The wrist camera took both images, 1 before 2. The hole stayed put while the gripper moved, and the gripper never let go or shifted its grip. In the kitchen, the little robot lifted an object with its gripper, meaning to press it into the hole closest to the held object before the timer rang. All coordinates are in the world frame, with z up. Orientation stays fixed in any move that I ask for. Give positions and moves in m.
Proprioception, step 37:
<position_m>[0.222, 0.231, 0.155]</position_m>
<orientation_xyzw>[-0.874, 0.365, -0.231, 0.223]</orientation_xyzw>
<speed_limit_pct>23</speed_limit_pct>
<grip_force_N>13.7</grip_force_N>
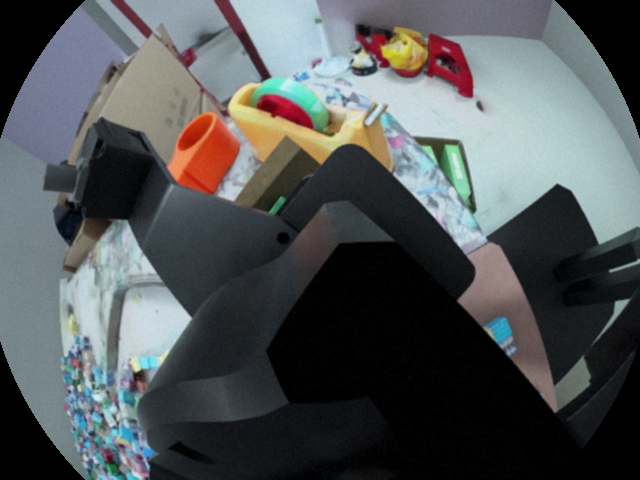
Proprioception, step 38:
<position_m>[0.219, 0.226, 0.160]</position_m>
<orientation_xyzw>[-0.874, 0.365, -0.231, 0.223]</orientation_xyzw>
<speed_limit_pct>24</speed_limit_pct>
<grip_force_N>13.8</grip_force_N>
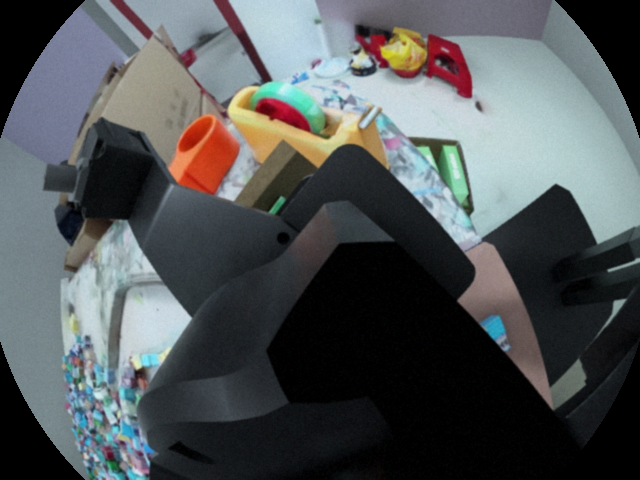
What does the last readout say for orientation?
[-0.874, 0.365, -0.231, 0.223]
